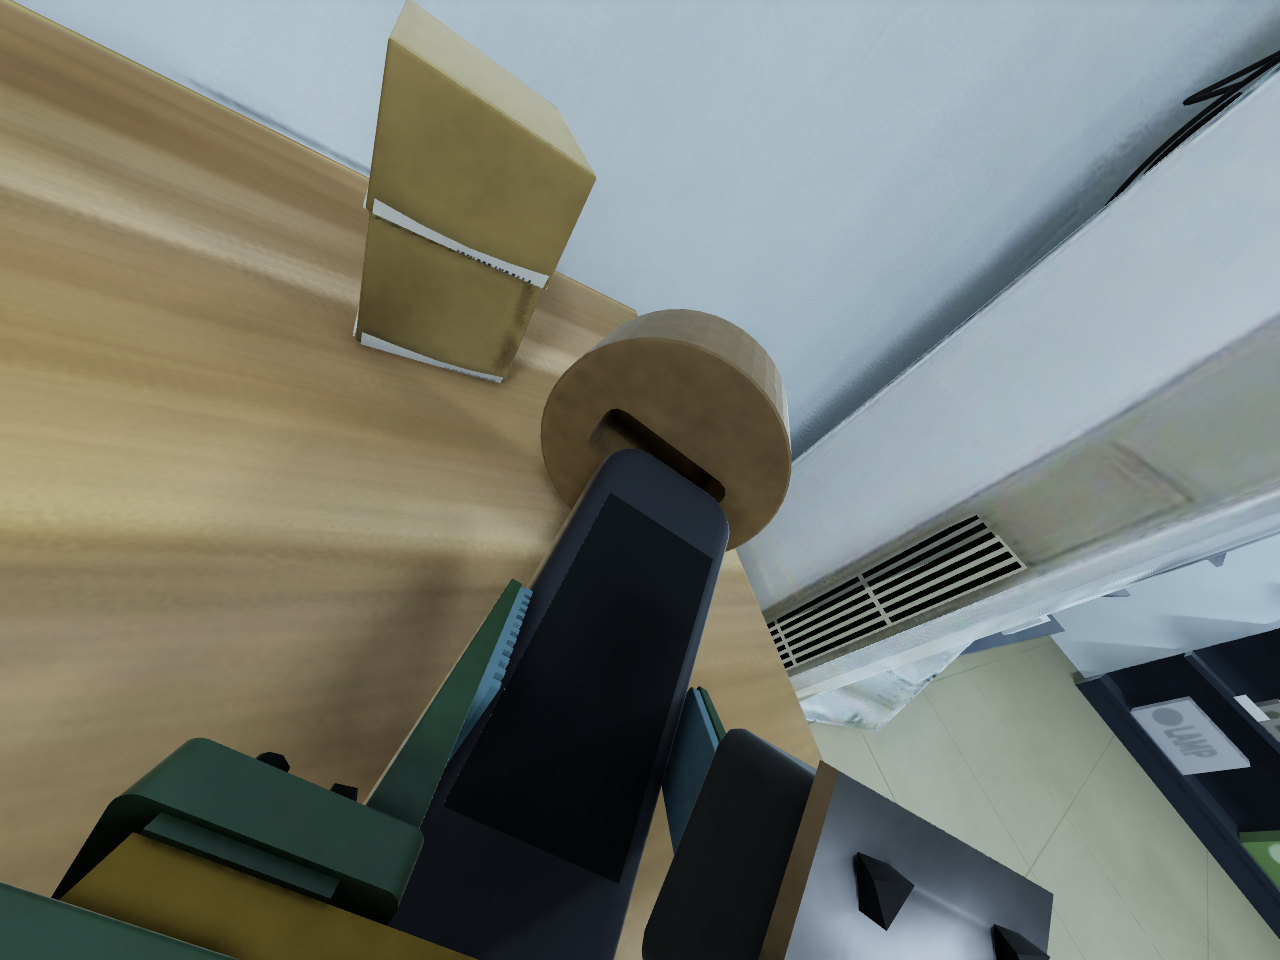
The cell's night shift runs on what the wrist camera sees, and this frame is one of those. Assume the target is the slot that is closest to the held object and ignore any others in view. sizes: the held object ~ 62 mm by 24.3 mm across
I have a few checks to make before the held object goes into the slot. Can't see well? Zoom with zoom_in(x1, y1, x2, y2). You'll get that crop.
zoom_in(180, 200, 940, 960)
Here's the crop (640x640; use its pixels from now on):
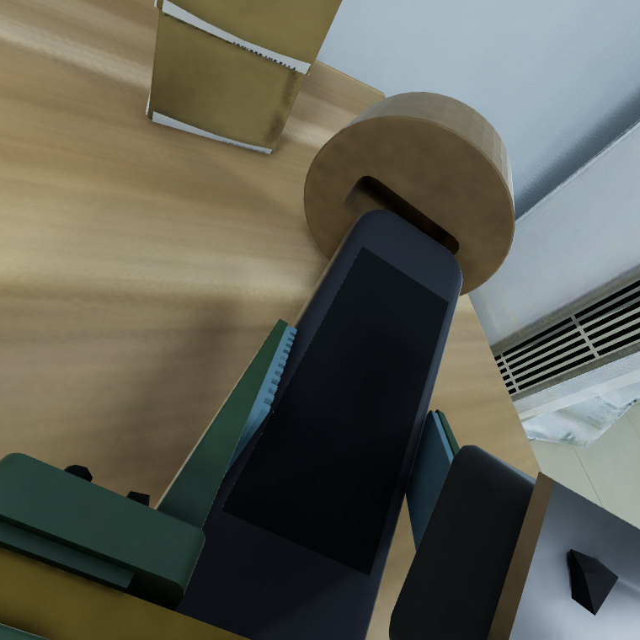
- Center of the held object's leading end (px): (413, 237)
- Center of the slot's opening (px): (401, 225)
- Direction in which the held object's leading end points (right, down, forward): [0.35, -0.72, 0.60]
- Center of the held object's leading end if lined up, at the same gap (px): (399, 229)
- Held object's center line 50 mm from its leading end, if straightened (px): (388, 305)
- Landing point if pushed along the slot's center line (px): (414, 233)
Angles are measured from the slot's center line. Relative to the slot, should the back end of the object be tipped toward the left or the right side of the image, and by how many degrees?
Toward the right side, 2 degrees
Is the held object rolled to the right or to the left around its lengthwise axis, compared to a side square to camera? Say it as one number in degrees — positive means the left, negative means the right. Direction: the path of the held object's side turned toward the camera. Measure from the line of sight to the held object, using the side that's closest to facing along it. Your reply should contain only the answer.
-18
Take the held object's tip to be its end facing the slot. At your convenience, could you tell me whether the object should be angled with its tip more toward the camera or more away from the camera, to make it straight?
Away
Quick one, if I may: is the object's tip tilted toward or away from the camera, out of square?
Toward
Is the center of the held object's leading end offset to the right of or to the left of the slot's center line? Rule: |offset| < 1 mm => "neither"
Right
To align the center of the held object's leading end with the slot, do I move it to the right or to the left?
Left
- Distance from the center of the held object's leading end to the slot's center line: 8.5 mm
